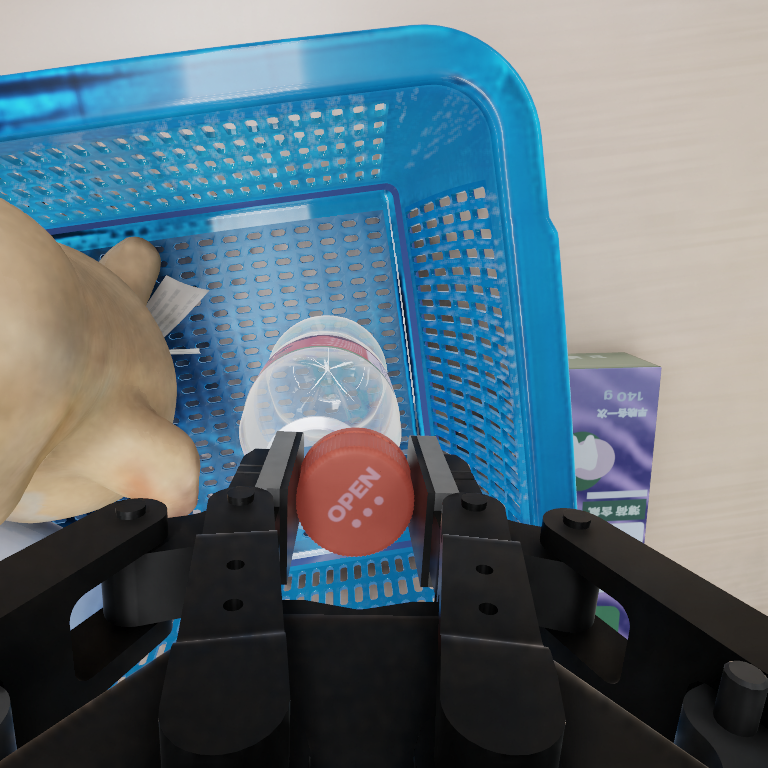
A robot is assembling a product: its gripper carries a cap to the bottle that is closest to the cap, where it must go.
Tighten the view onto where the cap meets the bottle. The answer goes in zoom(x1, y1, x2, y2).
zoom(150, 290, 490, 630)
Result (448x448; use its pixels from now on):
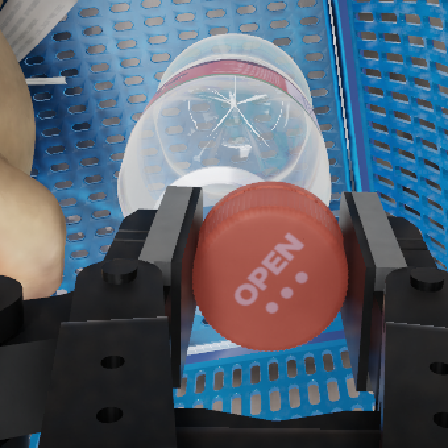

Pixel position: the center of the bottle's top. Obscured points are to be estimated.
[220, 236]

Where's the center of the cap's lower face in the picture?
[270, 251]

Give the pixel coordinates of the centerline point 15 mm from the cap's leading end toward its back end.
[270, 282]

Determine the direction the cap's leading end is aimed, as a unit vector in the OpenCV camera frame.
[-0.05, -0.21, 0.98]

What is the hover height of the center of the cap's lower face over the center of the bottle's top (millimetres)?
22.3 mm

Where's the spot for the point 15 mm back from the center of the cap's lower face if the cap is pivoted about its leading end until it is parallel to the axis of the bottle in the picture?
[272, 284]

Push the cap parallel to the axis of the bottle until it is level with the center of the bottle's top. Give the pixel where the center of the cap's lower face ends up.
[268, 212]

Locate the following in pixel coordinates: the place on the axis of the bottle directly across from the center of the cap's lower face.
[215, 278]

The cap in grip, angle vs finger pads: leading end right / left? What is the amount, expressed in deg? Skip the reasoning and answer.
0°

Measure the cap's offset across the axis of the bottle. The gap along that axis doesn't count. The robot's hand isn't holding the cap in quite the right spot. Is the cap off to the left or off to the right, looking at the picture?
It's off to the right.

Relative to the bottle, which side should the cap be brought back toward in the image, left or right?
Left

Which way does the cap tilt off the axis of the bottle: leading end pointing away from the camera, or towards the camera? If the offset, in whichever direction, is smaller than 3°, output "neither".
neither

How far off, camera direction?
5.8 mm too close to the camera.

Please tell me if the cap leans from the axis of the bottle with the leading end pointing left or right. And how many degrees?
right, 1°
